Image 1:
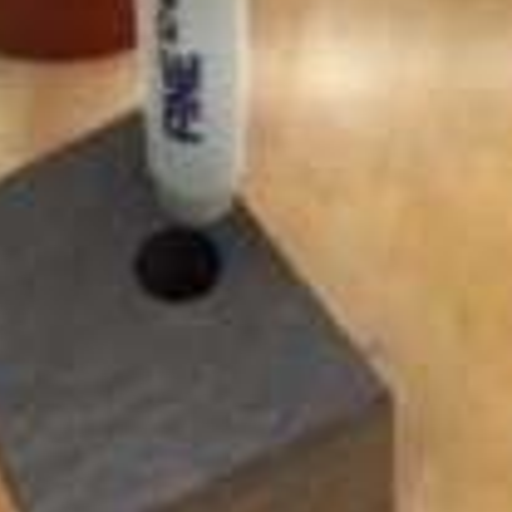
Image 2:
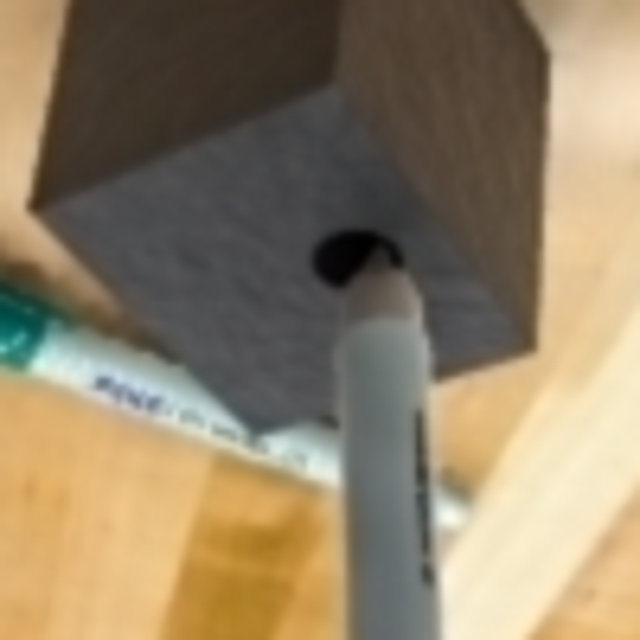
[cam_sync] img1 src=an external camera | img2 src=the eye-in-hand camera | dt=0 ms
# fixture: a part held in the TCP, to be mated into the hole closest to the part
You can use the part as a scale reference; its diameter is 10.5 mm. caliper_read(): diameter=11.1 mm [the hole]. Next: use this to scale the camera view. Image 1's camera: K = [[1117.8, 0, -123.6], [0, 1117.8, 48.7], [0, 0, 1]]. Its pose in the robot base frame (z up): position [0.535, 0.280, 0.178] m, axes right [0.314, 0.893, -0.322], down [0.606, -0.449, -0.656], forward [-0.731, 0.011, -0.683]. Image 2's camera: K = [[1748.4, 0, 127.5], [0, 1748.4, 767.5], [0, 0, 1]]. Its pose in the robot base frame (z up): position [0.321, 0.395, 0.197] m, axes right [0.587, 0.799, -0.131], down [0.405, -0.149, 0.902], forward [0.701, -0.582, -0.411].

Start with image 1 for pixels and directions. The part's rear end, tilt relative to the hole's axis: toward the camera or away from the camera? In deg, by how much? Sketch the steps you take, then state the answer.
Leading end at (197,228)
30 mm back along its center line: (192,75)
If it were straight, that would be at (162,76)
The difference has a component of 5.0 px toward the camera
At about 7.06 px/mm, that's 5.0 / 7.06 = 0.7 mm
Its rear end leans asin(0.7 / 30) = 1° that way, so its leading end points away from the camera
So: Toward, 1°
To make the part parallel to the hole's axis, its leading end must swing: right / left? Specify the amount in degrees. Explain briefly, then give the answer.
Leading end at (197,228)
30 mm back along its center line: (192,75)
If it were straight, that would be at (162,76)
The difference has a component of 29.4 px right
At about 9.56 px/mm, that's 29.4 / 9.56 = 3.1 mm
Its rear end leans asin(3.1 / 30) = 6° that way, so its leading end points left
So: Right, 6°
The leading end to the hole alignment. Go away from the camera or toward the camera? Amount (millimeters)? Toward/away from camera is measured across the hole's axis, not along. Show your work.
Image 1: leading end at (197,228), hole at (177,264)
Image 2: leading end at (378,246), hole at (356,261)
Let g be the gap along the axis, d the offset away from image 1's camera, and s the offset to the right in image 1
s ≈ 3.4 mm
In image 1 it looks 3.9 mm out along the axis: 0.53 g + 0.85 d - 0.02 s = 3.9
In image 2 it looks -1.9 mm out along the axis: 0.75 g - 0.64 d - 0.17 s = -1.9
Solving: g = 1.4 mm, d = 3.8 mm
So: Toward, 3.8 mm
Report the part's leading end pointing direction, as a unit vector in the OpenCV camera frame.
[0.22, 0.66, 0.72]
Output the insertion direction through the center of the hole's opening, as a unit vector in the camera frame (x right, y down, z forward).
[0.32, 0.66, 0.68]
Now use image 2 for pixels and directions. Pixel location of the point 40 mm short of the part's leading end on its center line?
(390,535)
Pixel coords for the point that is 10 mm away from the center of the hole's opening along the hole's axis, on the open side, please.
(350,328)
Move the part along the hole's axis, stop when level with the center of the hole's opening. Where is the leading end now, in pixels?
(379,236)
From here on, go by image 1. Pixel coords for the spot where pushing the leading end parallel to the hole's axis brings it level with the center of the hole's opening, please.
(198,234)
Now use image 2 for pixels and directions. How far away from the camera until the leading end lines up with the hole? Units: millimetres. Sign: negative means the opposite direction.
4.5
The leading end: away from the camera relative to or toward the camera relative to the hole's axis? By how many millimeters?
Toward, 4.5 mm
